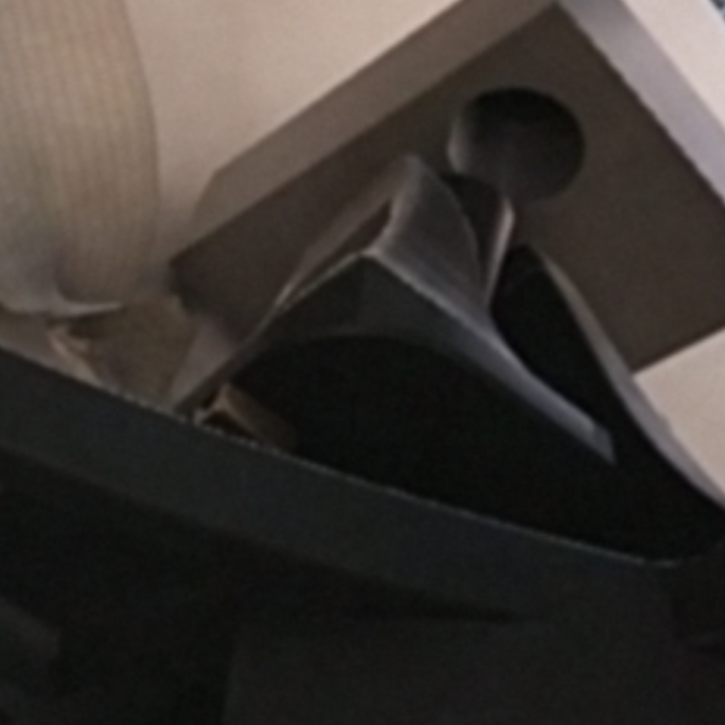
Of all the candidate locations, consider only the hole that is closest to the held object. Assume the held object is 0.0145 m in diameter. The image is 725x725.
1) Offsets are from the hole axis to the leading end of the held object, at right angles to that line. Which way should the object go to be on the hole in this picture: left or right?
right

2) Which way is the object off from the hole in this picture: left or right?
left

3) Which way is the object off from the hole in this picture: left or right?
left

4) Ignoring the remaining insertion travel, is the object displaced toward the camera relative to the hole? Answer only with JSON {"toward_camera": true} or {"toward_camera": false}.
{"toward_camera": false}

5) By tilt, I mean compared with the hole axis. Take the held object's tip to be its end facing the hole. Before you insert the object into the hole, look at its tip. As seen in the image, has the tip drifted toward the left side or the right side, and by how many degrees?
The right side, 5 degrees

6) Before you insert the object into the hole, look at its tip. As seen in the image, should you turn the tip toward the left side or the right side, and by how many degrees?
The left side, 5 degrees

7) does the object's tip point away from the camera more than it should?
no

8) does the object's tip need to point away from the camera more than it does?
yes

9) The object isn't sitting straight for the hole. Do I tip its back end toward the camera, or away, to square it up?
Toward
